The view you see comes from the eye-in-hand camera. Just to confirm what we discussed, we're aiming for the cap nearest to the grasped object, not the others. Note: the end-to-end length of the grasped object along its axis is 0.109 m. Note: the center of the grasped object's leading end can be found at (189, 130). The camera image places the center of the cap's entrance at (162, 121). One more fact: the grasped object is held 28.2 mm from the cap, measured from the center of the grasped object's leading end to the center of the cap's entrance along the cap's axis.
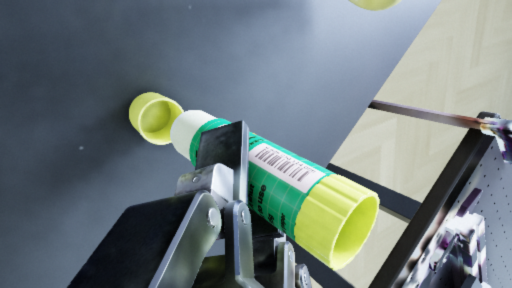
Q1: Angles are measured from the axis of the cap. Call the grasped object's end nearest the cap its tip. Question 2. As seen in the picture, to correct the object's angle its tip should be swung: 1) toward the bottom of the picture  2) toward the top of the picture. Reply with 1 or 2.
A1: 1
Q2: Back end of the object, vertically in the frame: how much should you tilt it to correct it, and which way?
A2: 7°, up
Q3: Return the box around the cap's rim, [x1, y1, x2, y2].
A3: [140, 100, 183, 142]
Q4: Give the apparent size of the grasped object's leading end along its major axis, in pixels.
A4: 43 px
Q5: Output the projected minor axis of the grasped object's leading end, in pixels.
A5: 35 px
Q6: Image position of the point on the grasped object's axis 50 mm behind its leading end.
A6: (245, 164)
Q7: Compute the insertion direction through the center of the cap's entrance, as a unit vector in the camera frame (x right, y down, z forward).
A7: [-0.53, -0.27, 0.80]
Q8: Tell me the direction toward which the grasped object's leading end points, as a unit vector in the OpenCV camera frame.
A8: [-0.67, -0.35, 0.65]
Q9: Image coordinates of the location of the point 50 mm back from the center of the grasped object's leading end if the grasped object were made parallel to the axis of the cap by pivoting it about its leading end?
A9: (229, 156)
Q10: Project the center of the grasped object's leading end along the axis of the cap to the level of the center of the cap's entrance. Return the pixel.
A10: (173, 120)
